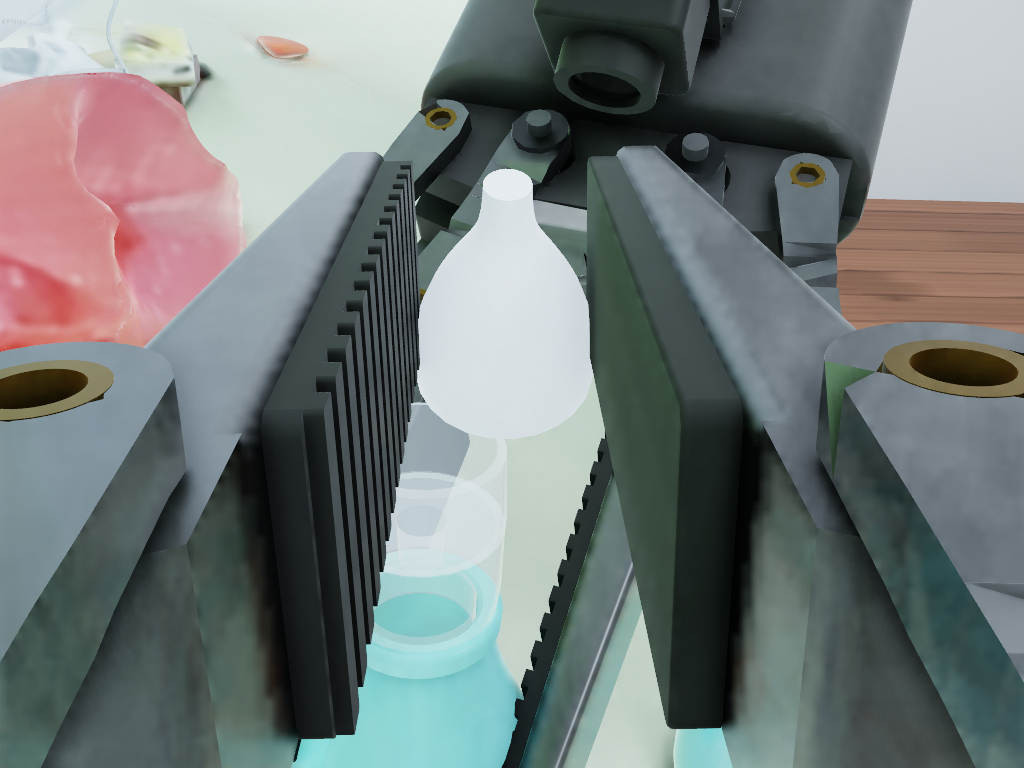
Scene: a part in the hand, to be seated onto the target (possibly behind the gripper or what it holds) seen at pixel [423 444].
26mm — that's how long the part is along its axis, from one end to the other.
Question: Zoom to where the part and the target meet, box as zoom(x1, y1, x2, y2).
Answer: zoom(270, 150, 780, 660)
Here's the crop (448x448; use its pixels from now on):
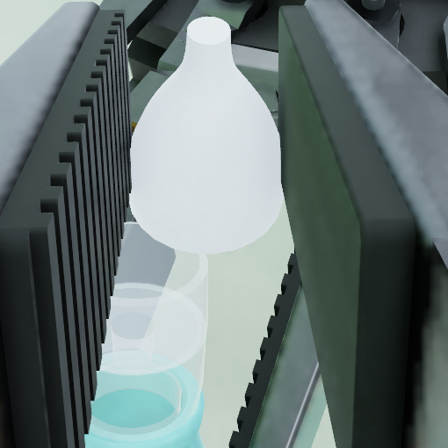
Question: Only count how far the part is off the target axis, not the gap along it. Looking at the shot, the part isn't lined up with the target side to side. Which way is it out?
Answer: Right
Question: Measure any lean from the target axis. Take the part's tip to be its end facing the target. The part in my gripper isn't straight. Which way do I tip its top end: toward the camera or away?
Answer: Away from the camera.
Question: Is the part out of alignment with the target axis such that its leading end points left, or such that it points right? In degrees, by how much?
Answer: Right, 1.9°
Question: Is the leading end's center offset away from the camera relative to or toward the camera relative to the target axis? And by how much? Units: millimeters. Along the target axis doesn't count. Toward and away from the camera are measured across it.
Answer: Away, 1 mm
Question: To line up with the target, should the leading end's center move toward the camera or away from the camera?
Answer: Toward
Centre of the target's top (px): (134, 259)
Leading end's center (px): (205, 193)
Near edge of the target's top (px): (130, 304)
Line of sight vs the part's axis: 41.2°
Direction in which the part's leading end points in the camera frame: [-0.02, 0.65, 0.76]
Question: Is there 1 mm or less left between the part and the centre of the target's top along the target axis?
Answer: No
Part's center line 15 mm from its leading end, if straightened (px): (211, 83)
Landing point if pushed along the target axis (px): (202, 255)
